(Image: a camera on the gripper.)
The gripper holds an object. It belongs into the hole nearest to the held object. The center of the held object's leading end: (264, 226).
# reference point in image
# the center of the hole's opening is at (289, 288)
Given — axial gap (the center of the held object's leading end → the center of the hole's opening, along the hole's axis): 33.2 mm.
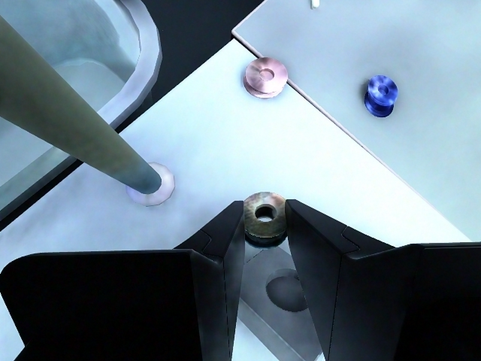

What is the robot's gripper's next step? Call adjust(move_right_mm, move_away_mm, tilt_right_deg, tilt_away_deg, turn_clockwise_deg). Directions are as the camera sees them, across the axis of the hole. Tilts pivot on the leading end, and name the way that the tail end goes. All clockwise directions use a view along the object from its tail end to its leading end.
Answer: adjust(16.9, -4.4, 3, 18, 0)
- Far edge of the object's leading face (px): (268, 206)
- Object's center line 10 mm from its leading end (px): (263, 214)
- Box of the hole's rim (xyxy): [265, 268, 314, 311]
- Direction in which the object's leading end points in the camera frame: [0.09, 0.64, 0.77]
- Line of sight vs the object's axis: 30 degrees
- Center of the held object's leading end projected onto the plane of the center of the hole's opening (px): (258, 273)
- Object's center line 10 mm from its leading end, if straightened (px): (266, 209)
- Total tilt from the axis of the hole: 18 degrees
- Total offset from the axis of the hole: 0.0174 m
